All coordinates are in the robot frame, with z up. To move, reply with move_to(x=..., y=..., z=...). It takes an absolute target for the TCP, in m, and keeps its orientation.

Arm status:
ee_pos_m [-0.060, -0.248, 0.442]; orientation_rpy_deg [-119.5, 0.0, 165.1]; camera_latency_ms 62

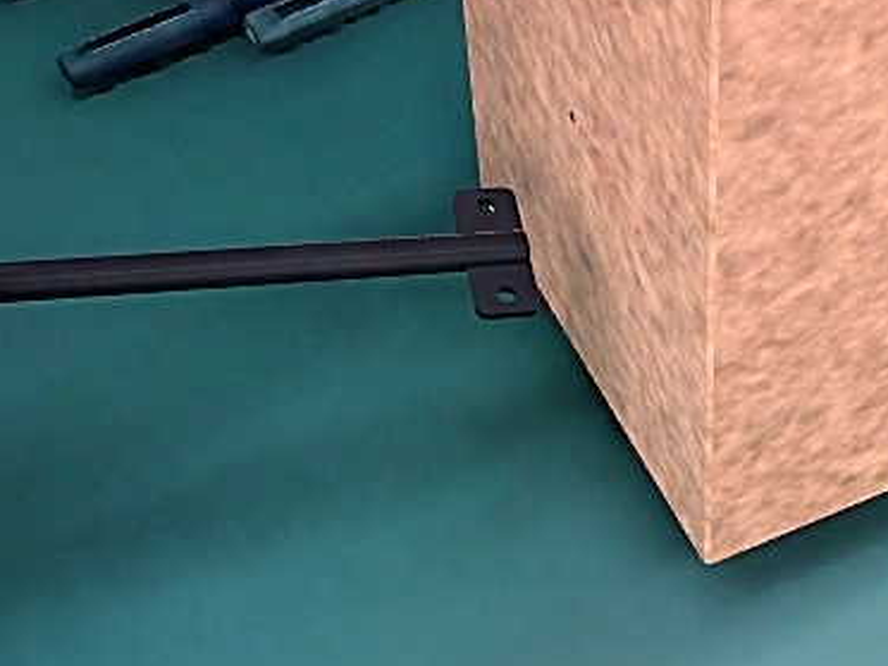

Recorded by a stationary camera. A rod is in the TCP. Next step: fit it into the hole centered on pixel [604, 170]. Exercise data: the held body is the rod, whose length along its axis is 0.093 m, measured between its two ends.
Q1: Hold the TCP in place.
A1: move_to(x=-0.060, y=-0.248, z=0.442)
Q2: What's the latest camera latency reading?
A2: 62 ms
